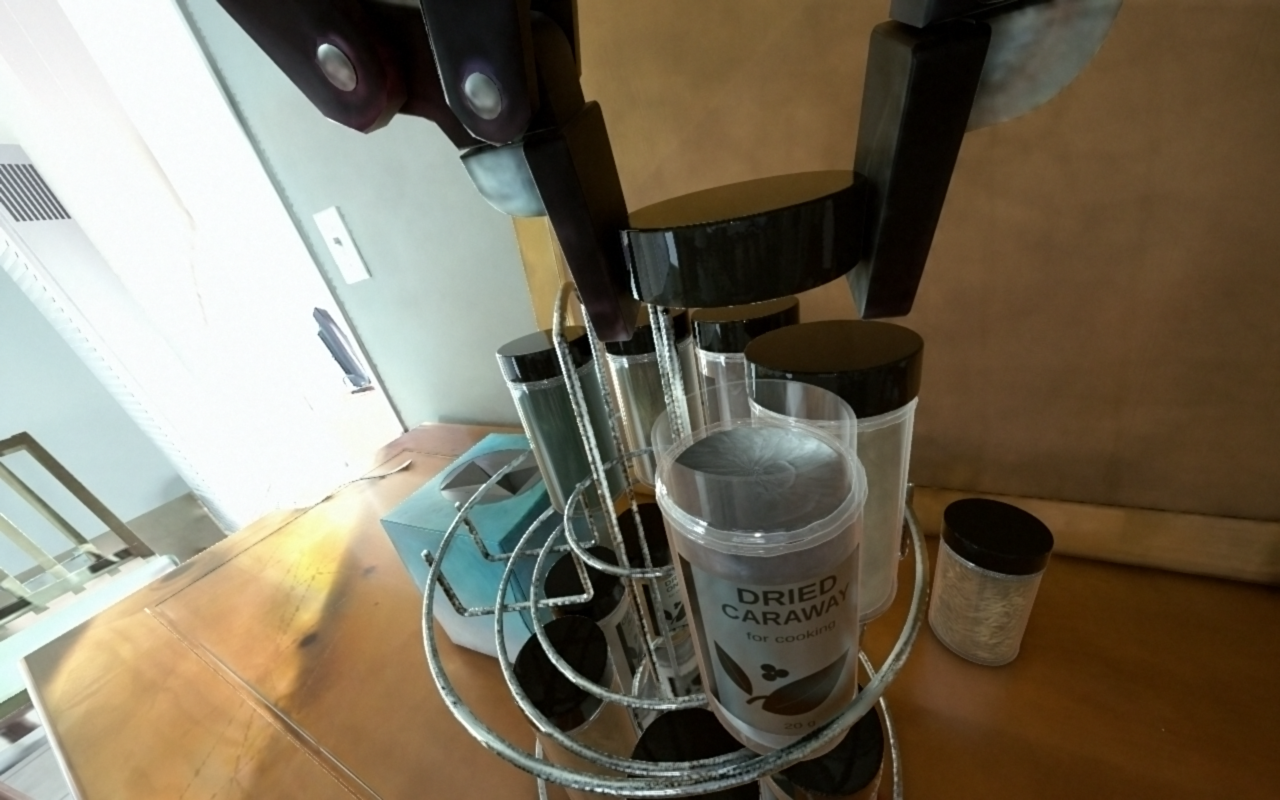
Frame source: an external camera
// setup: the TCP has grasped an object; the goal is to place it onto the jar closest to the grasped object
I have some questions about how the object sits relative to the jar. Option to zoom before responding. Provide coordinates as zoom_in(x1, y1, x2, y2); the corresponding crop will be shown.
zoom_in(540, 150, 1040, 650)
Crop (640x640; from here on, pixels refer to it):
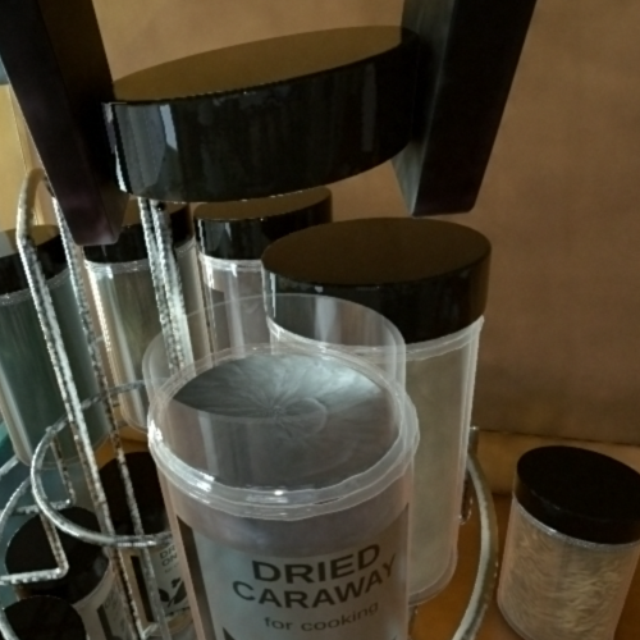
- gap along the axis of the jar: 28.8 mm
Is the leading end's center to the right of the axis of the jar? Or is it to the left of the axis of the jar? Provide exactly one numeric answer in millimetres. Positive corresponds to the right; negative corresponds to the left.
0.9
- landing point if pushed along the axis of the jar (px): [266, 313]
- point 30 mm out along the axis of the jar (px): [243, 152]
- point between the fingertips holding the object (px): [252, 203]
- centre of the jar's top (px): [263, 344]
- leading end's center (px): [249, 148]
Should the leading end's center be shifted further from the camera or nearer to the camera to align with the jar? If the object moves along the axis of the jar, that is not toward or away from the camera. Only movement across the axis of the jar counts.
nearer
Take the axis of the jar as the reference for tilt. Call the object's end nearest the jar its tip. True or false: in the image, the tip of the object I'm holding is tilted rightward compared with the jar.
False
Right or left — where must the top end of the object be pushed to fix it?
It must be pushed to the left.
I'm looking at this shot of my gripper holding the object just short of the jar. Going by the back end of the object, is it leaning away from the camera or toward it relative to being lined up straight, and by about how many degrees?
Toward the camera, 8°
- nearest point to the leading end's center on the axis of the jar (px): [244, 161]
